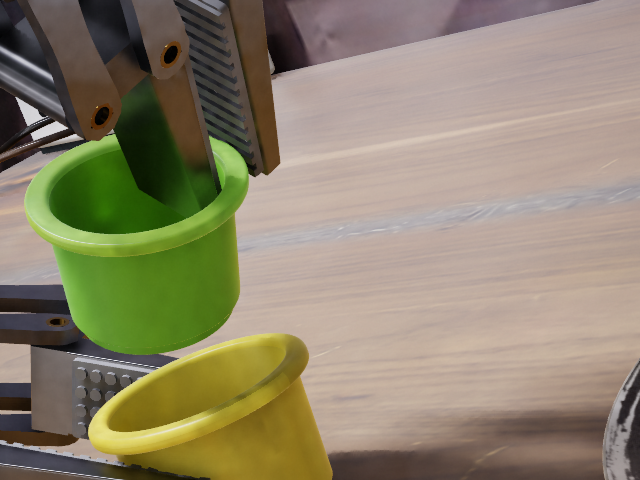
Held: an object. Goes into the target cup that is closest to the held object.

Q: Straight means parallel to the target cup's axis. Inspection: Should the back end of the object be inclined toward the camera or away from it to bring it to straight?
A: The back end should be inclined 21° away from the camera.

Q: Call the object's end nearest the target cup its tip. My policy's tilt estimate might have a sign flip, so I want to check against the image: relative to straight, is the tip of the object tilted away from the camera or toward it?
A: The tip is tilted away from the camera.

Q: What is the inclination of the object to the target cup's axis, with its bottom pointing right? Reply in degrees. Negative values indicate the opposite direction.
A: -11

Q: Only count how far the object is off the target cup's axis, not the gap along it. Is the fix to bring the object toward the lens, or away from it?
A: Toward the lens, 1 mm.

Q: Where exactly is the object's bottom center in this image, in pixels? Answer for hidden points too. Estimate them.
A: (157, 309)

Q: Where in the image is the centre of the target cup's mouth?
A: (195, 384)

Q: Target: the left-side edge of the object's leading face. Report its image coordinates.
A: (81, 328)

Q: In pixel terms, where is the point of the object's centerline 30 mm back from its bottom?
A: (138, 199)

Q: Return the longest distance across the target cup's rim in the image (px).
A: 193 px

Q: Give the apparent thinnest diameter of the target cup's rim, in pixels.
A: 52 px

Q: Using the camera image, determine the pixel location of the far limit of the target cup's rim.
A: (185, 361)

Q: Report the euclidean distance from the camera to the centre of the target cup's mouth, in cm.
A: 47.7 cm

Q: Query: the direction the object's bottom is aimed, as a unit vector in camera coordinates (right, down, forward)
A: [0.10, 0.84, 0.54]

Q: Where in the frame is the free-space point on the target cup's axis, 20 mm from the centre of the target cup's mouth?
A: (162, 308)

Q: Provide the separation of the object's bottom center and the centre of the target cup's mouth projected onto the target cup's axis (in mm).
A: 20 mm

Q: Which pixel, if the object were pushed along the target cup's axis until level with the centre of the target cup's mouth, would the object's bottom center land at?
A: (190, 384)

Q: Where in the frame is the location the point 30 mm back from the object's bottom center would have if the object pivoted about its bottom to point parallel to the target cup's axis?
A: (107, 192)

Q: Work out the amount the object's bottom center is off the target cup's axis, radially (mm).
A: 2 mm
